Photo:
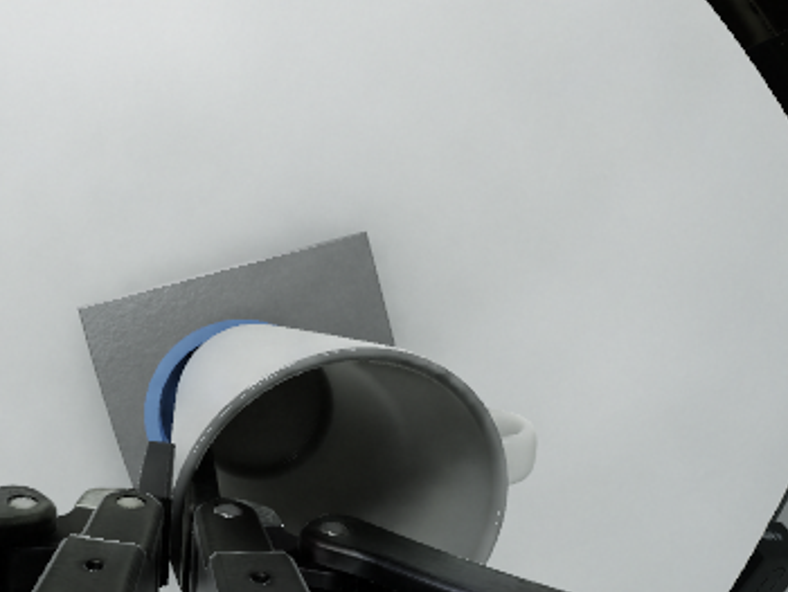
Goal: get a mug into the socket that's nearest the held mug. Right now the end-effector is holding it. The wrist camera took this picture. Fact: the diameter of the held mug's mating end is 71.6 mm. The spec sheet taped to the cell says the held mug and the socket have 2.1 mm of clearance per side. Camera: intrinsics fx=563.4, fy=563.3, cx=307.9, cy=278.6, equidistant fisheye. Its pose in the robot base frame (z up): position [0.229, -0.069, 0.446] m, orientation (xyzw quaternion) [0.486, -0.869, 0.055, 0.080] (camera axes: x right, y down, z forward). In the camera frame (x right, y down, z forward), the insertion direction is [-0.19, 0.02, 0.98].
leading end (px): [255, 402]
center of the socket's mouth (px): [242, 417]
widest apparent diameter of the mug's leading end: 157 px
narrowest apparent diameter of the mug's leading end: 150 px
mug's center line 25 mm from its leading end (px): [266, 416]
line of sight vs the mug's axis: 16.8°
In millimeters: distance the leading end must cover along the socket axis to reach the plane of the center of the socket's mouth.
Hard to tell when looking along the axis: roughly 0 to 10 mm. A look from the side would help.
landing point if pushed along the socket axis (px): [254, 400]
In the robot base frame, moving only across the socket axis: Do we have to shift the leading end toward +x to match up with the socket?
no
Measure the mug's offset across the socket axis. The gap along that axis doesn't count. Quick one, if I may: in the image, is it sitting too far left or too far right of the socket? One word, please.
right
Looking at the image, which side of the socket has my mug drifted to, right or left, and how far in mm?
Right, 5.4 mm
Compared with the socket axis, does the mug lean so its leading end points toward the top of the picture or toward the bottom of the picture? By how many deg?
up, 2.2°
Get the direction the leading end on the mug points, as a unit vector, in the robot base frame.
[0.07, 0.04, -1.00]
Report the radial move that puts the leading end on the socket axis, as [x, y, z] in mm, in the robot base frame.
[-3.7, 8.7, 0.0]
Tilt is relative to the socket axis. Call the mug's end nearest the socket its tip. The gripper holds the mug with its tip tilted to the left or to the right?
The tip is tilted to the left.
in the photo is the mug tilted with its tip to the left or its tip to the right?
left
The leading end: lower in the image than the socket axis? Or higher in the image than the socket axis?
higher
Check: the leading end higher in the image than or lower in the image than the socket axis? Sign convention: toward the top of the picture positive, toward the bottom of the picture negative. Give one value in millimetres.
7.7
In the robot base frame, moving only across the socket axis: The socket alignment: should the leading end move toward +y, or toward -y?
+y
